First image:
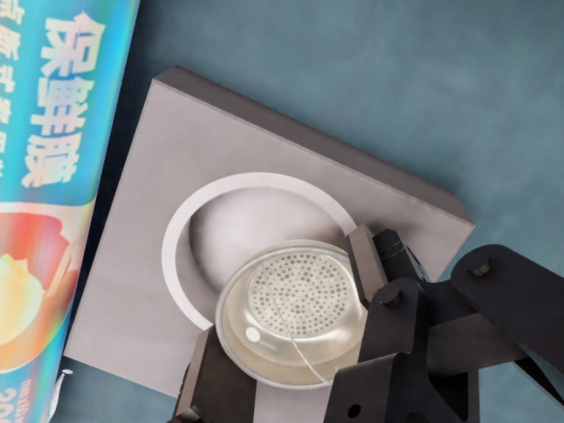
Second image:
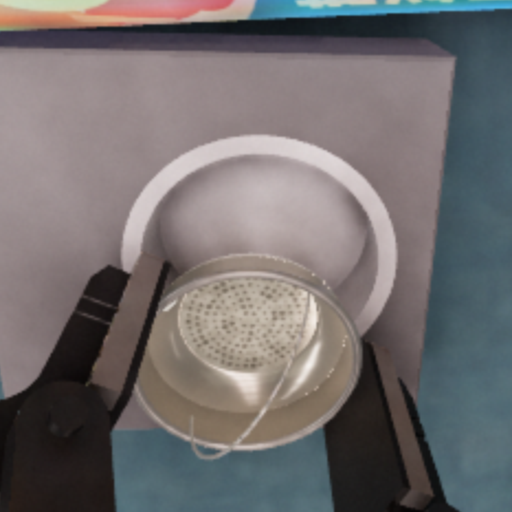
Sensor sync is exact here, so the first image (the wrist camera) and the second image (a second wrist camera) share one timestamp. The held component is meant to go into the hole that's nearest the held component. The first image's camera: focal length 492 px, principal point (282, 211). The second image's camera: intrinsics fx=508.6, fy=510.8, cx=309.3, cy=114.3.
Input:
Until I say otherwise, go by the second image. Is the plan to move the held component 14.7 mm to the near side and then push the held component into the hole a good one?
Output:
Not yet. Tilt the held component's tail end 3.2° left and 2.8° to the near side, pivoting on its leading end. Then make that move, and push it straight in.
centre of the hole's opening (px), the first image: (263, 269)
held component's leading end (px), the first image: (300, 295)
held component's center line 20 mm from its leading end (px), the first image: (302, 333)
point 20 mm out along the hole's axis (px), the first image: (256, 306)
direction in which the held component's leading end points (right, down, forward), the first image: [0.00, -0.40, 0.92]
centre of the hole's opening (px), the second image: (260, 264)
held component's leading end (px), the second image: (249, 319)
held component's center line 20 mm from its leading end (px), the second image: (246, 387)
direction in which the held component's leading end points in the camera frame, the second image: [-0.08, -0.35, 0.93]
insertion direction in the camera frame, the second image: [-0.03, -0.29, 0.95]
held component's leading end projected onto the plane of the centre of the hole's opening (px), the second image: (249, 315)
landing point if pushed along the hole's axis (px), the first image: (300, 292)
